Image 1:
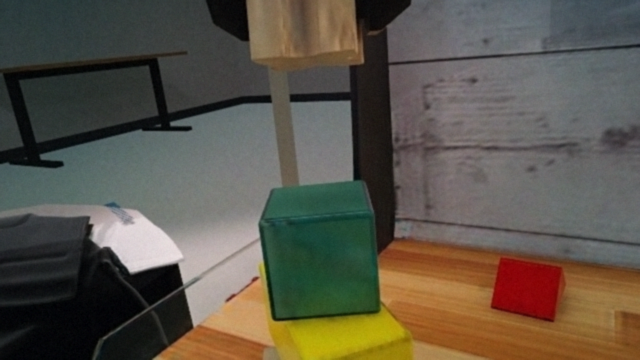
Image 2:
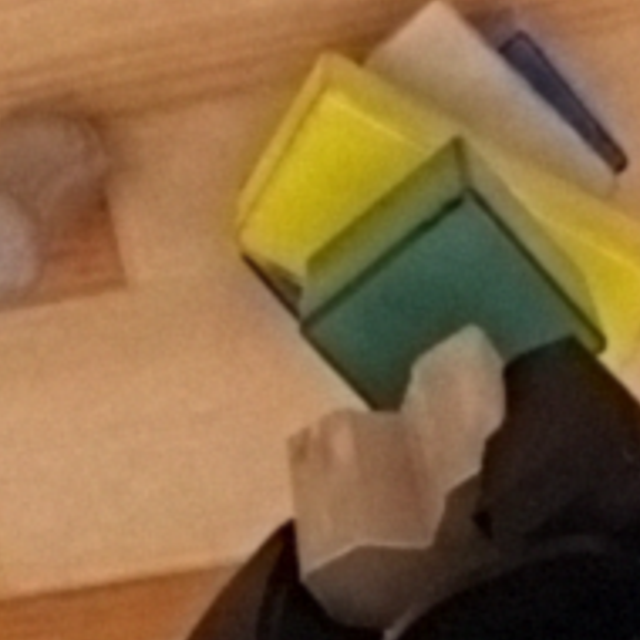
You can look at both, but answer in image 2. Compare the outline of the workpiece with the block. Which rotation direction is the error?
Clockwise
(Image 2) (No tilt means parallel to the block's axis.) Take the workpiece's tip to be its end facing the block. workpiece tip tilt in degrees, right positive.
-5
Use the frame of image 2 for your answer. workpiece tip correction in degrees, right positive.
5
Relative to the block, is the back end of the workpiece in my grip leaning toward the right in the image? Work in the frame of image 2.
Yes
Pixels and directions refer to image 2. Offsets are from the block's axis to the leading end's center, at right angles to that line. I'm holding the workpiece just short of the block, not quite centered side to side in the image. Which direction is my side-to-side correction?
Rightward.
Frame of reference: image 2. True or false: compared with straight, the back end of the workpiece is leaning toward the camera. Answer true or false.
false
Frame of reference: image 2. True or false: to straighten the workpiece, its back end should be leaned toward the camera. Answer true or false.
true
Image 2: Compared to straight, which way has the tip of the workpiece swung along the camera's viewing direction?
Toward the camera
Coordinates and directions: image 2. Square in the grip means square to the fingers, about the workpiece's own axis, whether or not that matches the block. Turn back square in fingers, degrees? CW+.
-8°
